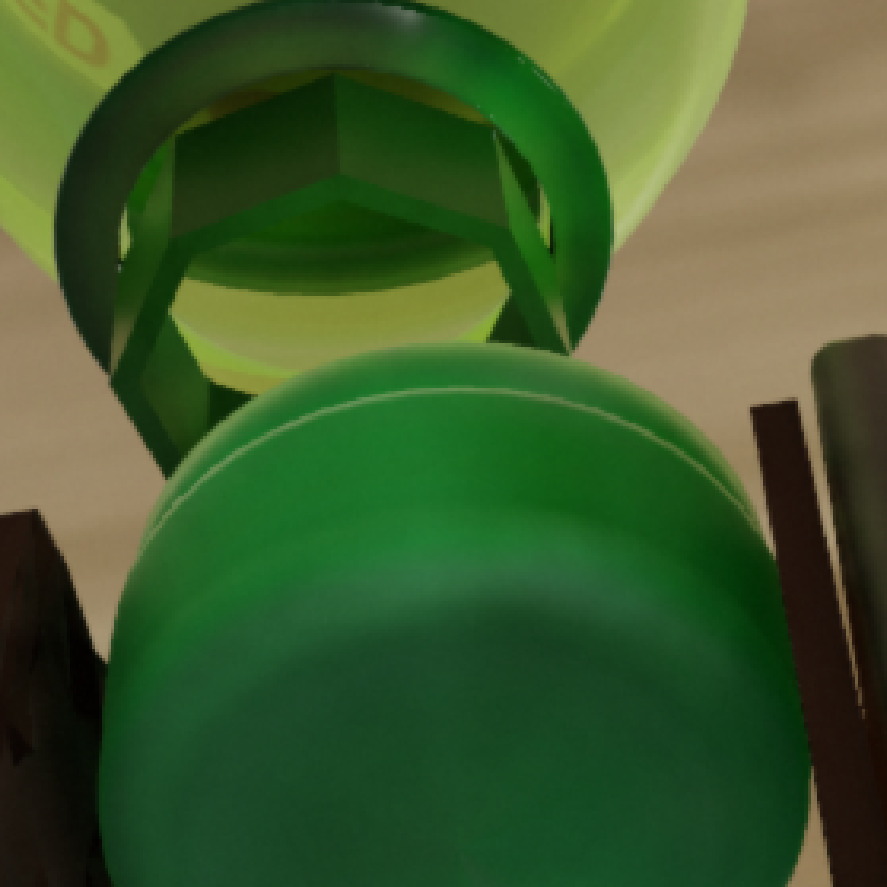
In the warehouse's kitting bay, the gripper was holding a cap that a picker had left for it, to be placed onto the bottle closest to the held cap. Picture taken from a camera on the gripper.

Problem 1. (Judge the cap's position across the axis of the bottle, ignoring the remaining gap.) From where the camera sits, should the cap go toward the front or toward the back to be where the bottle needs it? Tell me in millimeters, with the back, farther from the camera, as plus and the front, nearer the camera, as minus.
+2.4 mm

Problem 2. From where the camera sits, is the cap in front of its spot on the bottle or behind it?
in front

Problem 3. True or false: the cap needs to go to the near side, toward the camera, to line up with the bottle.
False

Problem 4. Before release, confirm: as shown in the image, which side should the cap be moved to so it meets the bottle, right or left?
Left

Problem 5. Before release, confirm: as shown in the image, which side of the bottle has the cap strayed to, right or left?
Right

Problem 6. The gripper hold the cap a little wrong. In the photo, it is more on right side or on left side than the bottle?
Right side

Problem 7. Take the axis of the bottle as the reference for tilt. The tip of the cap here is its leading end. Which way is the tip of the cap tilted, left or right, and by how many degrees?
Right, 3 degrees

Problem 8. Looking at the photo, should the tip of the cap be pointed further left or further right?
It should be pointed further left.

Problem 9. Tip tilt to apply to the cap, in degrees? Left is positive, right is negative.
+3°
